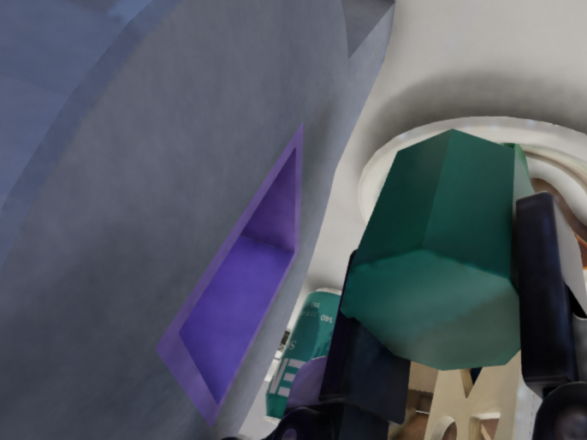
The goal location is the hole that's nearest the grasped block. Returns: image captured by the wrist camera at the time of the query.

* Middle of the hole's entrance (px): (255, 279)
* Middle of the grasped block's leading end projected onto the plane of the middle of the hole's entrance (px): (297, 199)
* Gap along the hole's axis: 18.0 mm
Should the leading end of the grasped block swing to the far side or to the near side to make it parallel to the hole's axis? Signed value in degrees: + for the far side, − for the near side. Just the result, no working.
-1
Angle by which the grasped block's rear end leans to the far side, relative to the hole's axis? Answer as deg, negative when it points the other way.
-1
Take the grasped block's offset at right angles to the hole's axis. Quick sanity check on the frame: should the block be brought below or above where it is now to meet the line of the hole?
Below
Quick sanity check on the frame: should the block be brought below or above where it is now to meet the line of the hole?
Below
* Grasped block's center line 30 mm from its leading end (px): (492, 264)
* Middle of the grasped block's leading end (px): (371, 223)
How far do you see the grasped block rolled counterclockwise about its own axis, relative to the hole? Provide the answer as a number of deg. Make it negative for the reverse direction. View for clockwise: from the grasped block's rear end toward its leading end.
-6
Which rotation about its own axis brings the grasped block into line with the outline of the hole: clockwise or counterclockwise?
Counterclockwise
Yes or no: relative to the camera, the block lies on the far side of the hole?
Yes
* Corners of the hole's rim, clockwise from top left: (295, 146), (294, 253), (217, 405), (178, 332)
